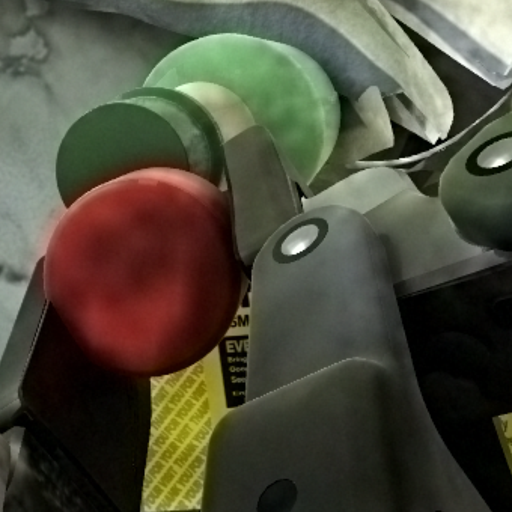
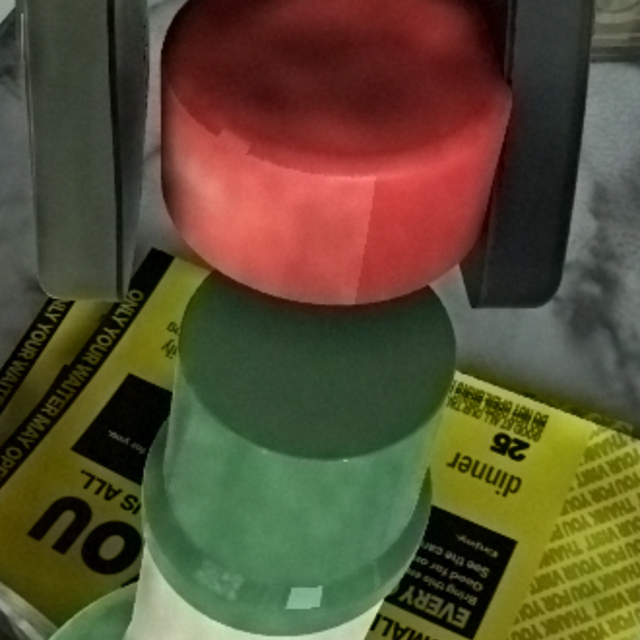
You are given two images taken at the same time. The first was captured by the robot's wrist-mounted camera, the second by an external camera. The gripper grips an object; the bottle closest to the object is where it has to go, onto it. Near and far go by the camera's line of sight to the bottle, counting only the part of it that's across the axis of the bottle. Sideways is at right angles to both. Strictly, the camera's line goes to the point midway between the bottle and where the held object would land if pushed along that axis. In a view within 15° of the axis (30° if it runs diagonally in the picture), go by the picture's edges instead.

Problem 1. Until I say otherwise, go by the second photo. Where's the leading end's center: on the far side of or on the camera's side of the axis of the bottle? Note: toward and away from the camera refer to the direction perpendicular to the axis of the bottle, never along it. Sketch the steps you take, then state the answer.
The second photo: leading end at (326, 180), bottle at (319, 339)
The first photo: leading end at (161, 256), bottle at (120, 172)
Let g be the gap along the axis, d the offset away from the second photo's camera, and s the offset to the right in the second photo
s ≈ -1.3 mm
In the second photo it looks 12.1 mm out along the axis: 0.64 g + 0.77 d + 0.01 s = 12.1
In the first photo it looks 13.4 mm across the axis (down is positive): 1.0 d = 13.4
Solving: g = 2.8 mm, d = 13.4 mm
Final answer: Far side
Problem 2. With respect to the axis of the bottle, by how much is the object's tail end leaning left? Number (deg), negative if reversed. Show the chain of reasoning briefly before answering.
Leading end at (326, 180)
10 mm back along its center line: (336, 79)
If it were straight, that would be at (336, 78)
The difference has a component of 0.2 px left
At about 13.37 px/mm, that's 0.2 / 13.37 = 0.0 mm
Its tail end leans asin(0.0 / 10) = 0° that way
Final answer: 0
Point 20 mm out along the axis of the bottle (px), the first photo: (76, 192)
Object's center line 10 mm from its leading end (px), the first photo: (144, 274)
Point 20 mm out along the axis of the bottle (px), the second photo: (350, 127)
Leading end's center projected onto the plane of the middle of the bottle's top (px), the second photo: (322, 207)
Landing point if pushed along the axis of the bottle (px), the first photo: (165, 252)
